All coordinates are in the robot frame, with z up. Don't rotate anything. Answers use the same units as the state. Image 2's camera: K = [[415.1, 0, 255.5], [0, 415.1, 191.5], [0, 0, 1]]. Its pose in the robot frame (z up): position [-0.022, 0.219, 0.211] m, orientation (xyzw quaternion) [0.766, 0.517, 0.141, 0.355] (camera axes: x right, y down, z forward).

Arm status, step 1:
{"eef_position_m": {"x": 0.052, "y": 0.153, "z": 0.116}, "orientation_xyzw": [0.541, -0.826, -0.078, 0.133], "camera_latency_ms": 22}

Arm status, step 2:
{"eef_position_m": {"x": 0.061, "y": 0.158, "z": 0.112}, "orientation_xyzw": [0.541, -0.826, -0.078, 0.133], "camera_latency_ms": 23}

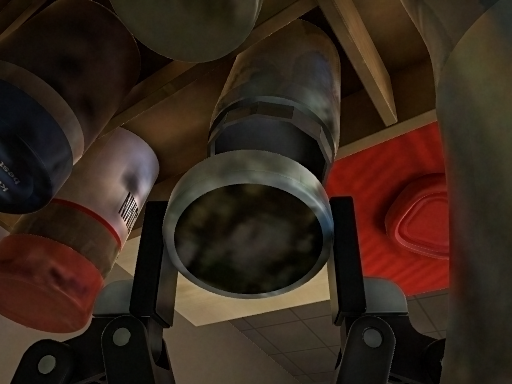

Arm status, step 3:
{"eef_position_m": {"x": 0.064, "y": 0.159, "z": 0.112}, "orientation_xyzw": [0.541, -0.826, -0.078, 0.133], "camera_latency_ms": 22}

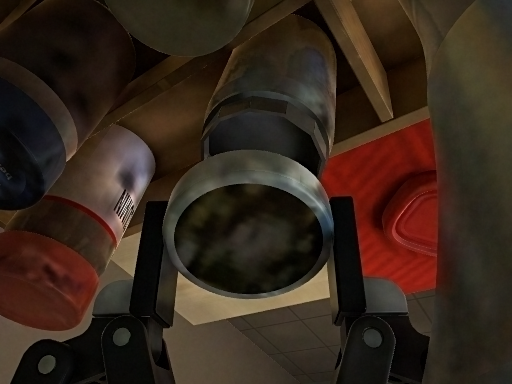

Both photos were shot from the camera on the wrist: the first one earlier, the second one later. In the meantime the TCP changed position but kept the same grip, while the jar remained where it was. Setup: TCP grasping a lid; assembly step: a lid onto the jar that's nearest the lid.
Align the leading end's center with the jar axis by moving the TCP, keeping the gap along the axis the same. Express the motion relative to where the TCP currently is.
{"x": 0.000, "y": 0.000, "z": 0.000}
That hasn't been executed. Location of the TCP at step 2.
{"x": 0.061, "y": 0.158, "z": 0.112}
